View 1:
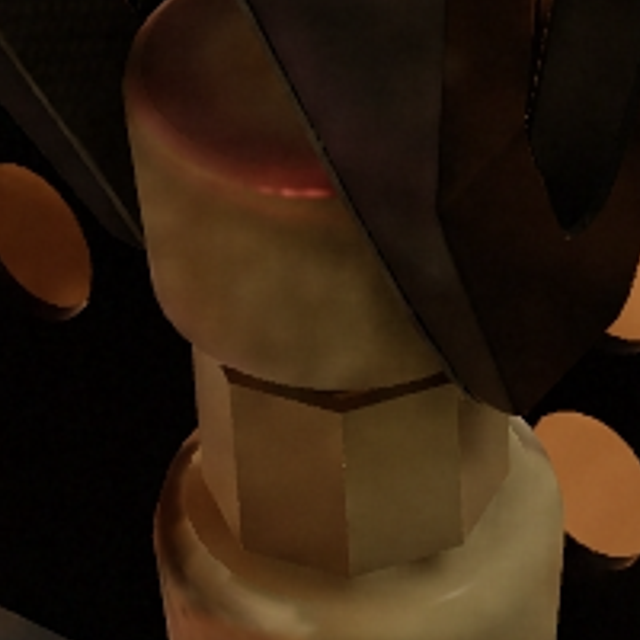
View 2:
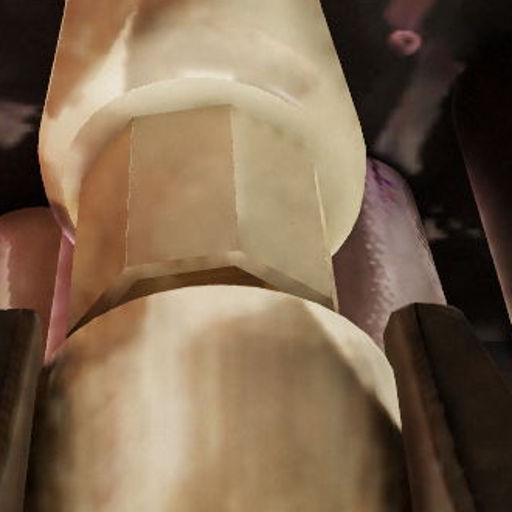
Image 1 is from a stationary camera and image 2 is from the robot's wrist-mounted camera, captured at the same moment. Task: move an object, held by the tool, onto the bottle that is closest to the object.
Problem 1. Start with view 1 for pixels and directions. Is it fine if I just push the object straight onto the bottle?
Yes. It's lined up and straight, so guide it straight on.
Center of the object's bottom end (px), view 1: (347, 269)
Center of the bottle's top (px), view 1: (347, 307)
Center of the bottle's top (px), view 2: (208, 357)
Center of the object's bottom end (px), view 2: (213, 402)
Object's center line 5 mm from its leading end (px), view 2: (215, 467)
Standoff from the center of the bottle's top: 3.8 mm
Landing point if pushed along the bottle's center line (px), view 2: (212, 358)
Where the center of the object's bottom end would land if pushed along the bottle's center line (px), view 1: (349, 309)
